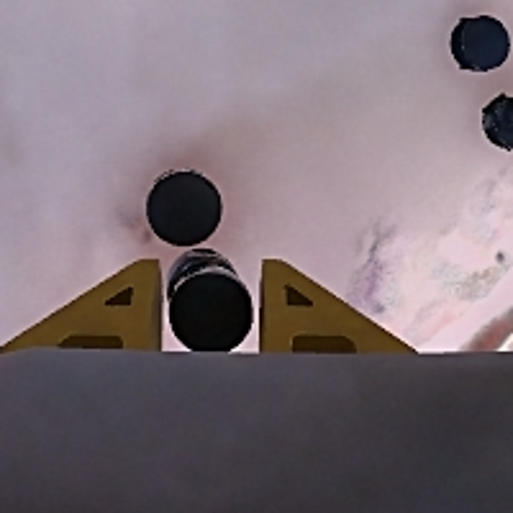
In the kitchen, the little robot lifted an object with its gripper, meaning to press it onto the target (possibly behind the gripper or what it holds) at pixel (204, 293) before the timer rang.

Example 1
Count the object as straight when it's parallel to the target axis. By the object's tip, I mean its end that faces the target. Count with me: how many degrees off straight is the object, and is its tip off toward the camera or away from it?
6 degrees, away from the camera.
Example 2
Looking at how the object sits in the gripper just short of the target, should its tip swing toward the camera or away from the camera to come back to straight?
Its tip should swing 6° toward the camera.
